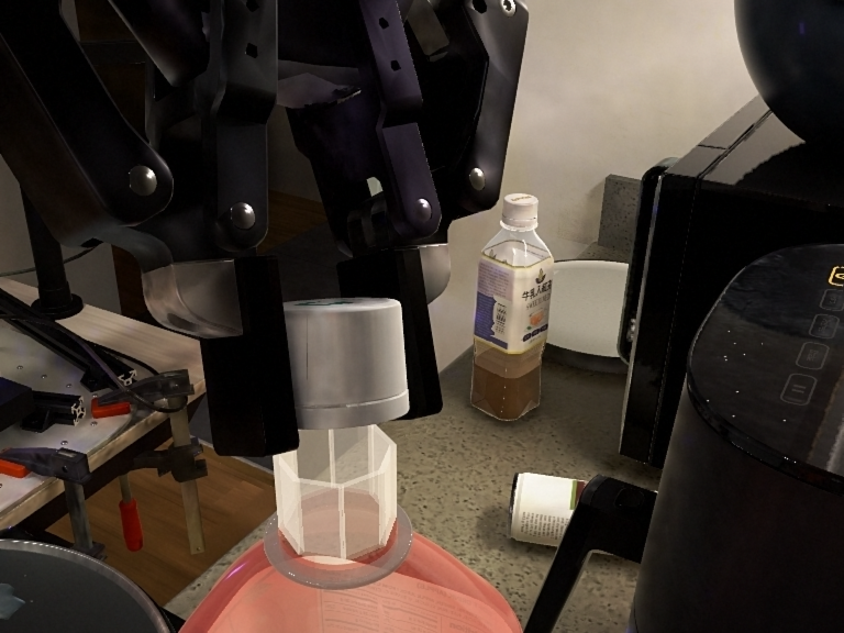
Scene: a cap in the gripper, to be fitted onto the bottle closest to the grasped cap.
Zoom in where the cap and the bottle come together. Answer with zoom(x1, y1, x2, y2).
zoom(190, 240, 500, 550)
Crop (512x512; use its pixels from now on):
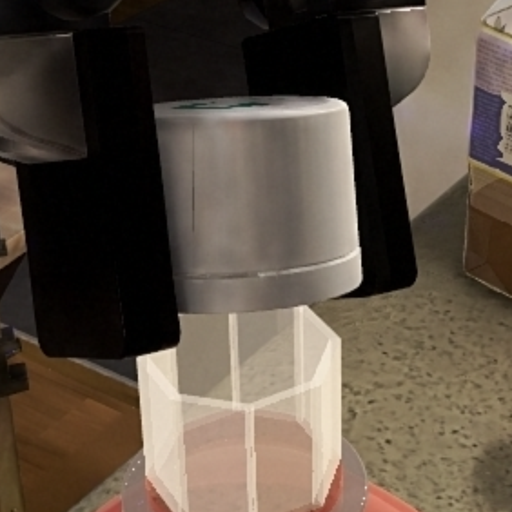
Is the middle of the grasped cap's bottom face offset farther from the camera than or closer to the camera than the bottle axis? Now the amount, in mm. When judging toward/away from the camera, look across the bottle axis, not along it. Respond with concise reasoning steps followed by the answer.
Bottom at x=236, y=287, bottle at x=238, y=347
Gap along the axis ≈ 9.4 mm
Pushed straight on, it lands at x=238, y=348
Its miss has a component of 1.0 px closer to the camera
Scale that way ≈ 4.6 px/mm
Offset = 1.0 / 4.6 = 0.2 mm
=> closer, 0.2 mm
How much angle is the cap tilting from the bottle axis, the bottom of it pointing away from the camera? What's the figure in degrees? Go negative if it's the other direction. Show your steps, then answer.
If it were straight, the cap would be seen about 56° from end-on
It's seen about 79° from end-on
Its back end leans 79 - 56 = 23° farther from the camera, so its bottom points closer to the camera
=> -23
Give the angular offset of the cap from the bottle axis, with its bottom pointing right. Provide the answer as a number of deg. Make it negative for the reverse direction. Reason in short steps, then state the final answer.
Bottom at x=236, y=287
20 mm back along its center line: x=227, y=129
If it were straight, that would be at x=233, y=147
The difference has a component of 5.2 px left
At about 8.23 px/mm, that's 5.2 / 8.23 = 0.6 mm
Its back end leans asin(0.6 / 20) = 2° that way, so its bottom points right
=> +2
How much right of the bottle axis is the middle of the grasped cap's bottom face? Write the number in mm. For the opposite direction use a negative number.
-0.1
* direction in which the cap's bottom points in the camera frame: [0.05, 0.99, 0.10]
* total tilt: 22°
